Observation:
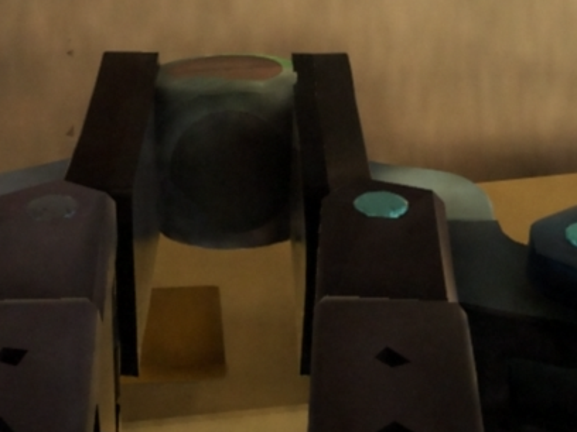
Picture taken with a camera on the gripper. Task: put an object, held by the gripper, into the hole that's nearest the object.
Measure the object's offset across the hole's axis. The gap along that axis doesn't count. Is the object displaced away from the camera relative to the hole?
No

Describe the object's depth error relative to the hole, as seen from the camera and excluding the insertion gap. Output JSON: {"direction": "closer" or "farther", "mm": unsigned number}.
{"direction": "closer", "mm": 3.2}

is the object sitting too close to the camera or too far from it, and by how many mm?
too close to the camera, 3.2 mm

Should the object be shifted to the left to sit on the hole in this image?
Yes

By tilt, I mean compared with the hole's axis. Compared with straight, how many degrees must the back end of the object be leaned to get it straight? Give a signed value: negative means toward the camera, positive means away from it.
-5°

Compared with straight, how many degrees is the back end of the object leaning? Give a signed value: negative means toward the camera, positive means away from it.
+5°

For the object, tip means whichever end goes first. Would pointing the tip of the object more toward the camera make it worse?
Yes
